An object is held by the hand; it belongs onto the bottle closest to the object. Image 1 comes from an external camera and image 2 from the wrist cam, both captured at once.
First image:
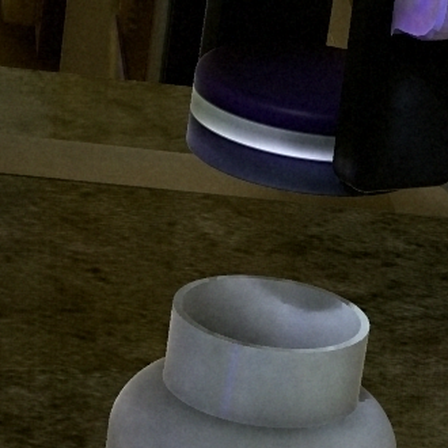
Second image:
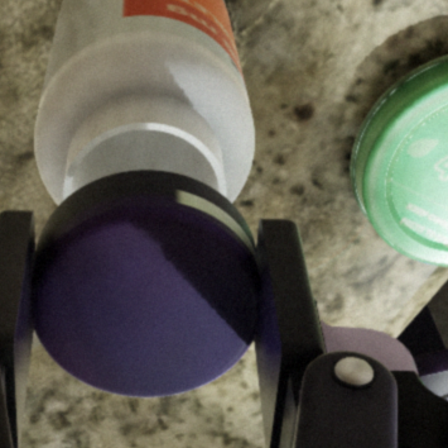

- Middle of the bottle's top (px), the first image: (271, 312)
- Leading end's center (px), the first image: (304, 155)
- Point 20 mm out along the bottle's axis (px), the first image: (287, 203)
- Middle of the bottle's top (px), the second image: (144, 197)
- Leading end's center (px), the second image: (145, 266)
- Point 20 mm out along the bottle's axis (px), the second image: (145, 250)
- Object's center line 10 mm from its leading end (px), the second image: (146, 299)
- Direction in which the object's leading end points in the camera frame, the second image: [0.01, -0.57, 0.82]
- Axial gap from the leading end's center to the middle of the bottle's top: 28.4 mm
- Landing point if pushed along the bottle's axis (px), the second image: (145, 189)
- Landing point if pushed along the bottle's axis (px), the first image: (281, 311)
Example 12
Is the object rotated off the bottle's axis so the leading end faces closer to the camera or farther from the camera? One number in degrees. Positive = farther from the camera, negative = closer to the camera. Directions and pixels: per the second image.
0
